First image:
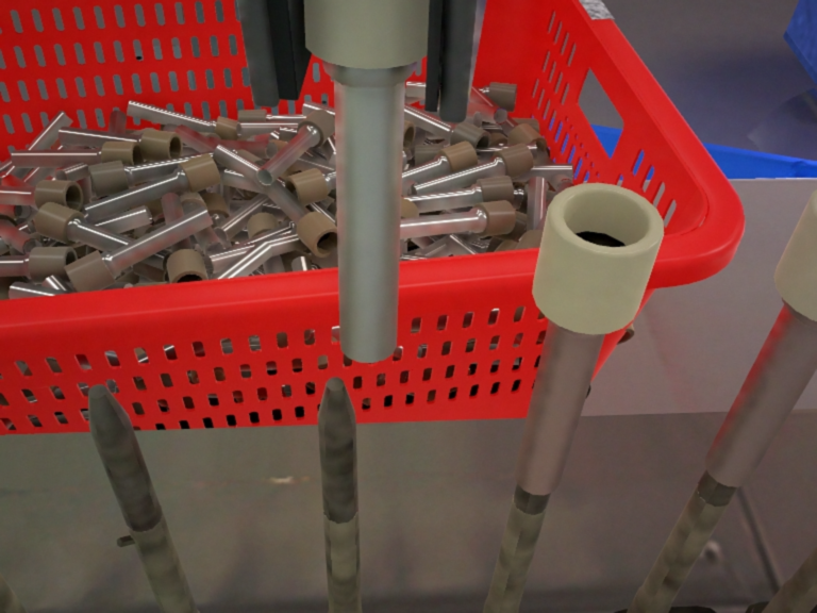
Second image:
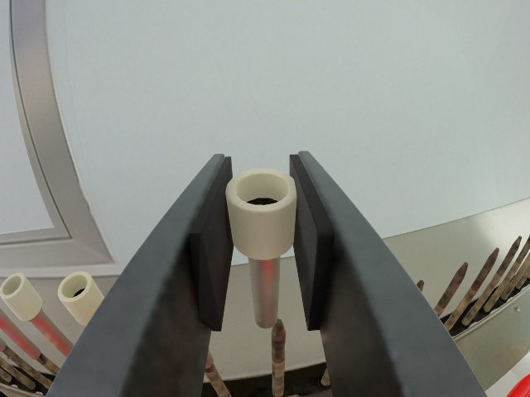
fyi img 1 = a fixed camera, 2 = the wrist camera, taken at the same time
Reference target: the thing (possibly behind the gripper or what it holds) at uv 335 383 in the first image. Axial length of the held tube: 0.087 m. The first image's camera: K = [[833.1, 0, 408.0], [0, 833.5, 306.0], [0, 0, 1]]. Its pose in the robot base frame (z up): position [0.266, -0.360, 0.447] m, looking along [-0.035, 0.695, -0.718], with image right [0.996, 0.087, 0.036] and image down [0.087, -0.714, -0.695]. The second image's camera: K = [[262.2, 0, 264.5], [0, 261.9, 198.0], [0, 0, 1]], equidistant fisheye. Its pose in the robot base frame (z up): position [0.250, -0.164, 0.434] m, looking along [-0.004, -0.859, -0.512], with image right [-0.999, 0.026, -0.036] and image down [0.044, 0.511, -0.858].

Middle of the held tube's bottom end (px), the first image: (368, 344)
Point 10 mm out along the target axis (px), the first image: (334, 354)
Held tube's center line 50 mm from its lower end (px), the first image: (369, 130)
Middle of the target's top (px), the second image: (278, 321)
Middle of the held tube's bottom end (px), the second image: (266, 318)
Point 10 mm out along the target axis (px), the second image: (278, 312)
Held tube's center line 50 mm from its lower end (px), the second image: (264, 263)
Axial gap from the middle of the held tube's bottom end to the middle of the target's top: 9.7 mm
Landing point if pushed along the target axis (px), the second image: (266, 327)
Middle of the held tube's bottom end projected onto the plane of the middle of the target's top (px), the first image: (368, 373)
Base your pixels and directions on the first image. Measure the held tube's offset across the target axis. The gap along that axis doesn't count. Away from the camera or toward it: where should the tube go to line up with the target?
Toward it
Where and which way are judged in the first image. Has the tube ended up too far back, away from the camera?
Yes
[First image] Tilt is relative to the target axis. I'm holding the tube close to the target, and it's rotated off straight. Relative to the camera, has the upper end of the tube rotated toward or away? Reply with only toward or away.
away
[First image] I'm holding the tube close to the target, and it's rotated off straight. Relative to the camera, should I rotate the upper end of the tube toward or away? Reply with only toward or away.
toward
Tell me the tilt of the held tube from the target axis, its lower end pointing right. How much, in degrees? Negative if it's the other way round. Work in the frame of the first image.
-0.4
